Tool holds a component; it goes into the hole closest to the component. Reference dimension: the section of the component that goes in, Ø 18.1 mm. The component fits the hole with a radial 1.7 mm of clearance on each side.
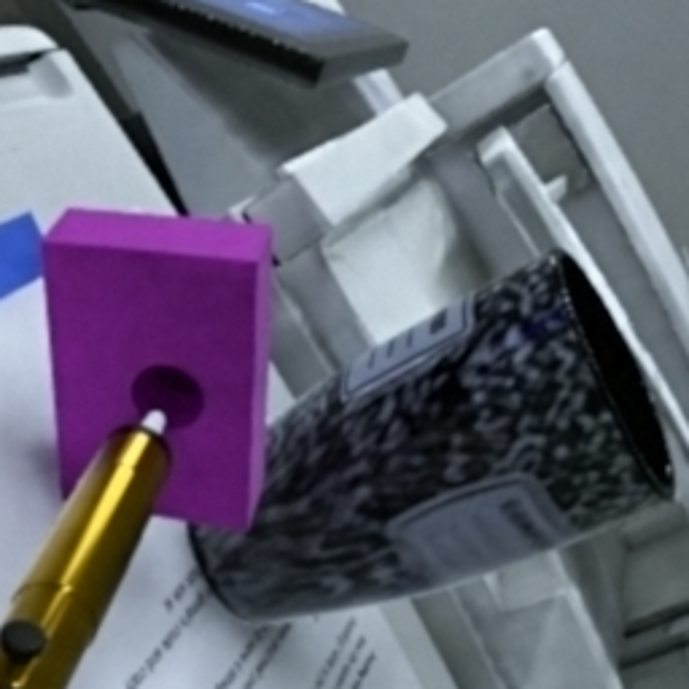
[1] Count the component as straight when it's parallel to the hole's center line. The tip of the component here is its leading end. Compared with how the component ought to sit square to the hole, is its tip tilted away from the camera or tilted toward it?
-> Away from the camera
